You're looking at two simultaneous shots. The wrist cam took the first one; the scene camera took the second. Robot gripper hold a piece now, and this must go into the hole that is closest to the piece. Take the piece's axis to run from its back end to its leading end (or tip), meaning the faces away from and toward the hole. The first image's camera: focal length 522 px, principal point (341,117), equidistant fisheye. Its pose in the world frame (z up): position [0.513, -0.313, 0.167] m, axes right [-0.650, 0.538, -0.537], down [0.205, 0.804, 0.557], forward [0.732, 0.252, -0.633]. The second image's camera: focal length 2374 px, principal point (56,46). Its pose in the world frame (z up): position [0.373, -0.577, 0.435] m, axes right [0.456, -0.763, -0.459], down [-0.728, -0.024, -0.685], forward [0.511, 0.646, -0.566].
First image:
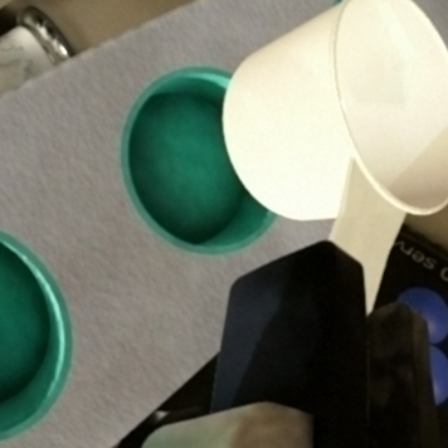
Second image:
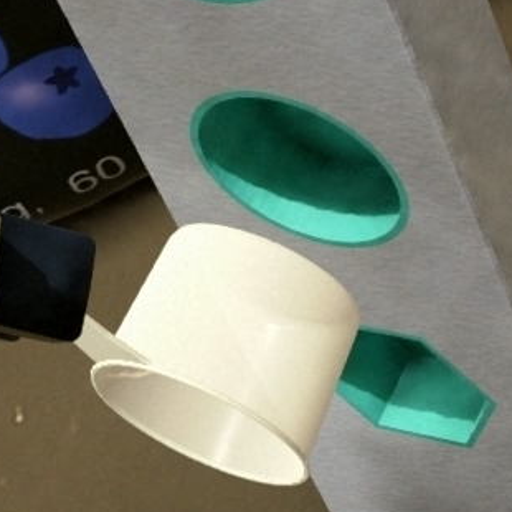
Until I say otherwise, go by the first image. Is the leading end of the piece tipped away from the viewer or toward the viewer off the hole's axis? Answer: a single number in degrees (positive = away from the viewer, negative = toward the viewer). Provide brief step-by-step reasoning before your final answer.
If it were straight, the piece would be seen about 37° from end-on
It's seen about 46° from end-on
Its back end leans 46 - 37 = 9° away from the viewer, so its leading end points toward the viewer
Answer: -9
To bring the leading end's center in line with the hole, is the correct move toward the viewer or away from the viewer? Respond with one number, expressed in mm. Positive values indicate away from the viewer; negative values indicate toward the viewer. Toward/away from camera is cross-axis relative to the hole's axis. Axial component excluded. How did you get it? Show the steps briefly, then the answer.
The first image: leading end at (290,132), hole at (211,158)
The second image: leading end at (267,275), hole at (297,171)
Let g be the gap along the axis, d the offset away from the first image's camera, and s the offset downward in the first image
s ≈ -0.2 mm
In the first image it looks 20.8 mm out along the axis: 0.47 g + 0.88 d = 20.8
In the second image it looks 22.7 mm out along the axis: 0.86 g + 0.49 d + 0.17 s = 22.7
Solving: g = 18.6 mm, d = 13.7 mm
Answer: -13.7
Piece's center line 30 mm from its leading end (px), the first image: (386,102)
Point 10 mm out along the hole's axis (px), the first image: (229,153)
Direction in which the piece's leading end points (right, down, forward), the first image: [-0.75, 0.23, 0.62]
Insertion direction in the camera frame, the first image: [-0.65, 0.21, 0.73]
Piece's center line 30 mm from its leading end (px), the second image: (210,397)
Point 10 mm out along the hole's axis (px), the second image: (278,207)
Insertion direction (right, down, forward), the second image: [0.46, -0.73, 0.51]
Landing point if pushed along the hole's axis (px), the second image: (302,207)
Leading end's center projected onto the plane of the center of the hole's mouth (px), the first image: (251,145)
